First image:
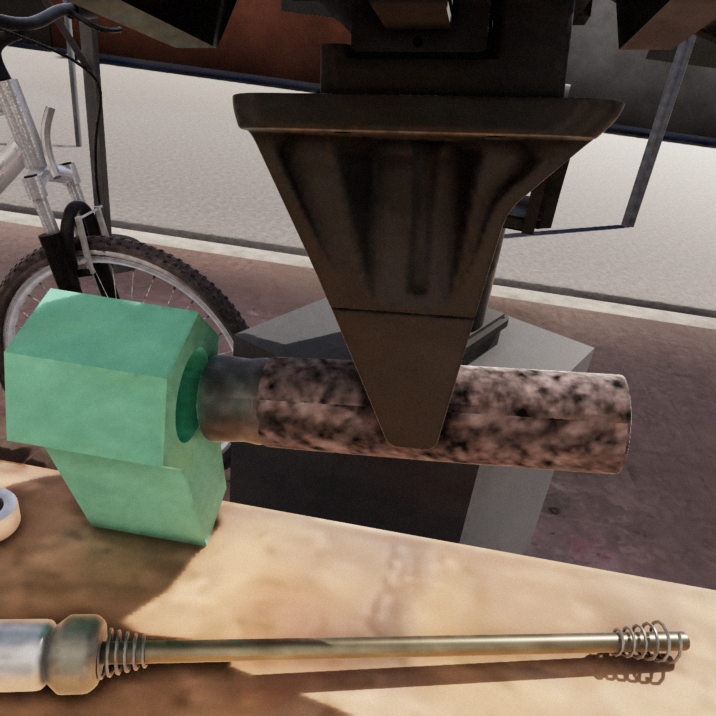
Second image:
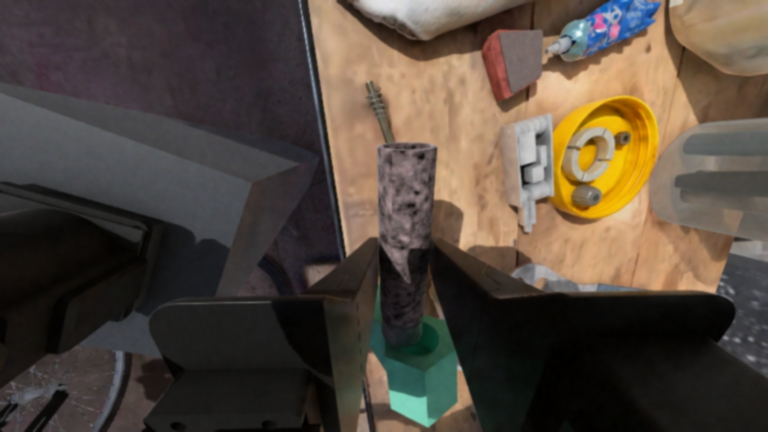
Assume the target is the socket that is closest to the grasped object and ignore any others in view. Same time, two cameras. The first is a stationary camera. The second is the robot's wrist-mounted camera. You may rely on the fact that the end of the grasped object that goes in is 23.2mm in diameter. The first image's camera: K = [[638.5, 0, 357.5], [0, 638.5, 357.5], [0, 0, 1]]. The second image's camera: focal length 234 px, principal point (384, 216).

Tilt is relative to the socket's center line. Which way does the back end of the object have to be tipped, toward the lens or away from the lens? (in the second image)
Away from the lens
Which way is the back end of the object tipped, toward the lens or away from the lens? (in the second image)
Toward the lens
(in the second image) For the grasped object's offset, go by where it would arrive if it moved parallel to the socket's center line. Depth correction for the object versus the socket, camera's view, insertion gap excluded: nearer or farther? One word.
nearer
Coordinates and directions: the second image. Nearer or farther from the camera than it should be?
farther
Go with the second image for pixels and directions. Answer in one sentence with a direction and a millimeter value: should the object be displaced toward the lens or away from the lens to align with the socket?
It should be displaced 3 mm toward the lens.
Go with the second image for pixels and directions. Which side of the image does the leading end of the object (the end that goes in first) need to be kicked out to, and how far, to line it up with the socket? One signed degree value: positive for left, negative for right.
-5°
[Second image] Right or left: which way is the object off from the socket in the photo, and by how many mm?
Left, 8 mm
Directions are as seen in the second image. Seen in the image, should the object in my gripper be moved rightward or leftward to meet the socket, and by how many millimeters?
Rightward, 8 mm
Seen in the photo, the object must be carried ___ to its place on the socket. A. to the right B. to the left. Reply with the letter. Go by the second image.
A
